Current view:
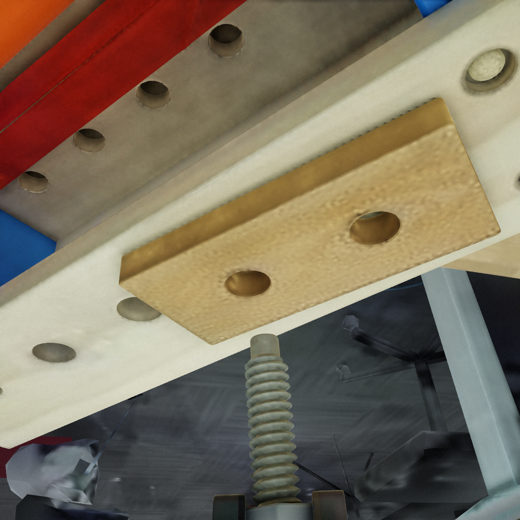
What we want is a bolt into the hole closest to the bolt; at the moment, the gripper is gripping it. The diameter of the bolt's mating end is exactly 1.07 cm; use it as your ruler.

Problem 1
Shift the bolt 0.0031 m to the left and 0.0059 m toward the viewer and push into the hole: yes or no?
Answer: No. Tilt the bolt's tail end 6° toward the viewer, pivoting on its leading end. Then make that move, and slide it straight in.
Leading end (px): [264, 338]
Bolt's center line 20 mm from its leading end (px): [270, 415]
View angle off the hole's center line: 55°
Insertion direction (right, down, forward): [-0.07, -0.79, 0.61]
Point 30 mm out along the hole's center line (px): [255, 390]
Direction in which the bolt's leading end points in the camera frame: [-0.07, -0.85, 0.53]

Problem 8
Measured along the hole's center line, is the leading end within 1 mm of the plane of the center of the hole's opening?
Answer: No
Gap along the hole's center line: 0.0132 m
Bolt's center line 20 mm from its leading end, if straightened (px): [270, 412]
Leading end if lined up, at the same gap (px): [251, 327]
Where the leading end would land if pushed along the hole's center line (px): [260, 296]
